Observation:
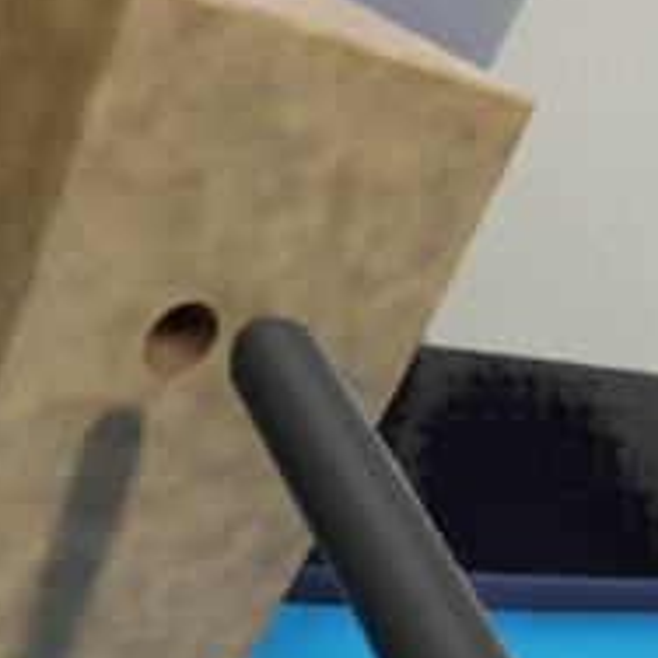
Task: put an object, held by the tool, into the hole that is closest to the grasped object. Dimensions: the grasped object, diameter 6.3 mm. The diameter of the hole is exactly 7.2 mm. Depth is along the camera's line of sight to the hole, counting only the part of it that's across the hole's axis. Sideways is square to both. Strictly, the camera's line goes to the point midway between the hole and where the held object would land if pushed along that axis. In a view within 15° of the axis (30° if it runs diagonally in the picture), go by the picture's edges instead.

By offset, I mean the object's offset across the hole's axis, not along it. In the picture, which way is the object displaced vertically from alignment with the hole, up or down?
Up
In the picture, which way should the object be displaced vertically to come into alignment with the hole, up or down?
Down
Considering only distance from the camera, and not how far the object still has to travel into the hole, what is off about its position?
It is too close to the camera
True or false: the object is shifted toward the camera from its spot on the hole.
True
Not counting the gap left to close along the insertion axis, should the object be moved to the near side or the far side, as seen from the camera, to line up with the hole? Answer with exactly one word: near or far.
far
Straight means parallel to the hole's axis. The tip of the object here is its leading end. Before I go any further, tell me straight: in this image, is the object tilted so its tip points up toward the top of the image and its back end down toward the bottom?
Yes
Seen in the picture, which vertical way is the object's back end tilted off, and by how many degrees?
Down, 12°
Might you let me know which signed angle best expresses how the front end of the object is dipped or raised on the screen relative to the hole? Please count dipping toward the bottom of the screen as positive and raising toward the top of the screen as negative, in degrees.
-12°
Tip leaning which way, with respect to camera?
Away from the camera.
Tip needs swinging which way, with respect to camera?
Toward the camera.
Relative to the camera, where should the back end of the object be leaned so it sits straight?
Away from the camera
